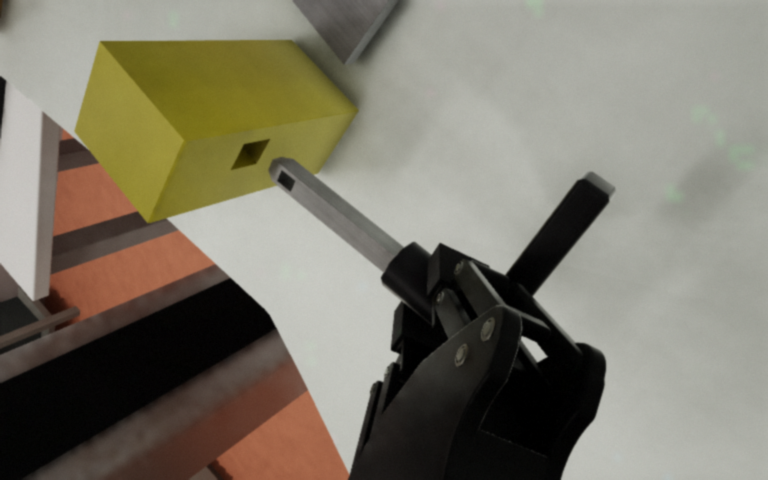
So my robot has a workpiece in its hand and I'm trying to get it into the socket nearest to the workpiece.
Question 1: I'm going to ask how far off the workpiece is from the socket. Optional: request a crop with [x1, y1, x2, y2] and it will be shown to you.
[170, 70, 360, 260]
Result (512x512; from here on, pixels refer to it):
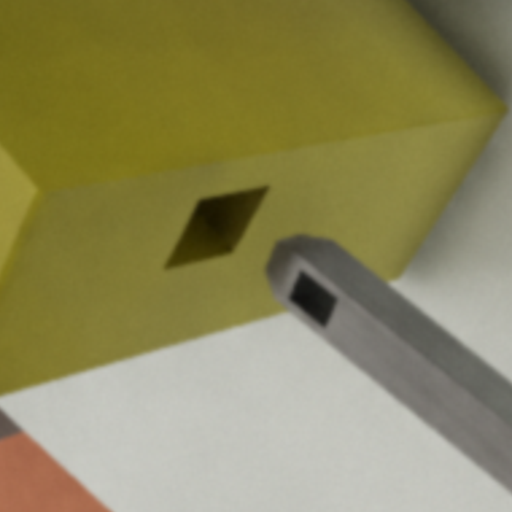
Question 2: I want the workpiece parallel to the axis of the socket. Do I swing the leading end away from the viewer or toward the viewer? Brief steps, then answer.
If it were straight, the workpiece would be seen about 66° from end-on
It's seen about 63° from end-on
Its rear end leans 66 - 63 = 3° toward the viewer, so its leading end points away from the viewer
Final answer: toward
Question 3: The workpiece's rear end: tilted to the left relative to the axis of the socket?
no
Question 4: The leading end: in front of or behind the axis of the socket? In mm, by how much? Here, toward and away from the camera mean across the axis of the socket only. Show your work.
Leading end at [281, 251], socket at [217, 227]
Gap along the axis ≈ 12.9 mm
Pushed straight in, it lands at [221, 184]
Its miss has a component of 30.0 px toward the viewer
Scale that way ≈ 3.42 px/mm
Offset = 30.0 / 3.42 = 8.8 mm
Final answer: in front, 8.8 mm
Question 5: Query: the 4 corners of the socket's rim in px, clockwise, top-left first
[199, 199], [270, 185], [233, 253], [162, 270]
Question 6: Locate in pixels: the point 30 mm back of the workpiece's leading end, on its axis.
[449, 386]
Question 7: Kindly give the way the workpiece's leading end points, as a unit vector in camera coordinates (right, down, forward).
[-0.76, -0.61, 0.24]
